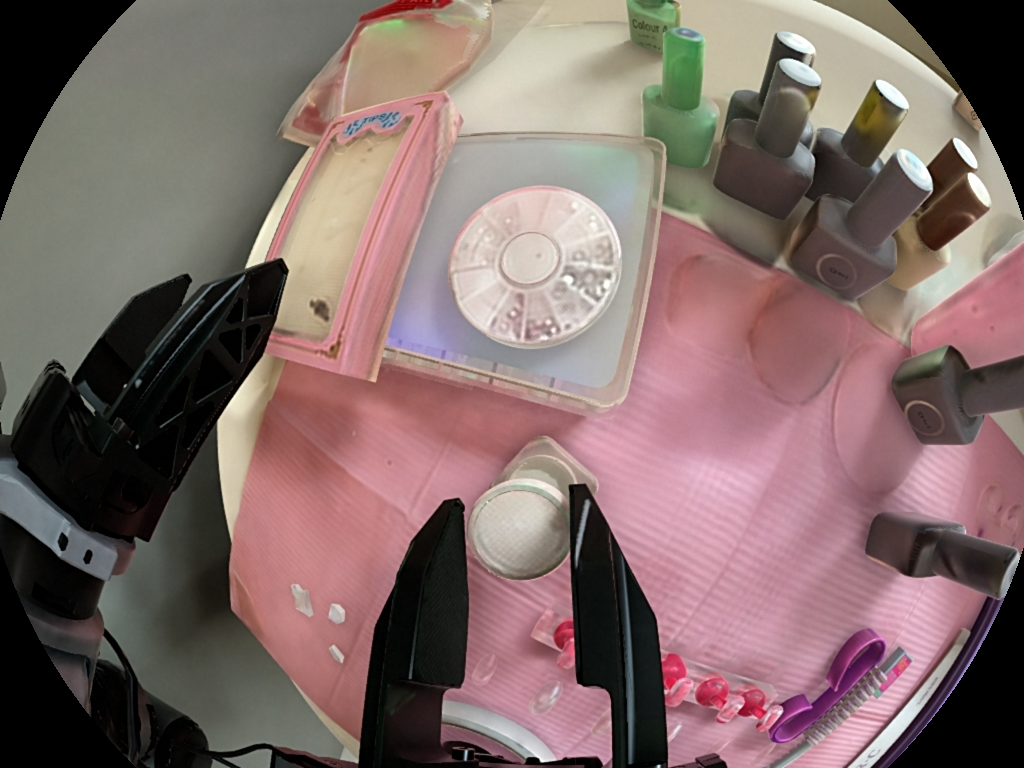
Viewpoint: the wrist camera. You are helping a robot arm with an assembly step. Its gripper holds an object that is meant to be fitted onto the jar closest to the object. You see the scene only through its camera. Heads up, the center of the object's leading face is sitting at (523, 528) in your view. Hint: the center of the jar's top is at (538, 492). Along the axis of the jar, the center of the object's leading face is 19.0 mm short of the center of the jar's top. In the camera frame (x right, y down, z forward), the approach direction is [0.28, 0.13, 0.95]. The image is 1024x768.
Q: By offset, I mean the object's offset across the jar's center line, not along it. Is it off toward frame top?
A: No
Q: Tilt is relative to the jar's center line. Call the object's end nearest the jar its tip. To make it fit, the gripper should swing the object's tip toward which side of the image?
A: Right
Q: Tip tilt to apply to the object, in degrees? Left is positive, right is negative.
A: -5°
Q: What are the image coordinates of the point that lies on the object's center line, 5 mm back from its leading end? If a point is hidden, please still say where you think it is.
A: (520, 532)
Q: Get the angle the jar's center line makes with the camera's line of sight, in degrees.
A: 15°
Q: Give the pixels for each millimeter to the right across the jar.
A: 2.9
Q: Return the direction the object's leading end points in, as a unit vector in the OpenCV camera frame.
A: [0.19, 0.09, 0.98]
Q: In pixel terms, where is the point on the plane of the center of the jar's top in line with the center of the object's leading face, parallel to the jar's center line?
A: (537, 514)
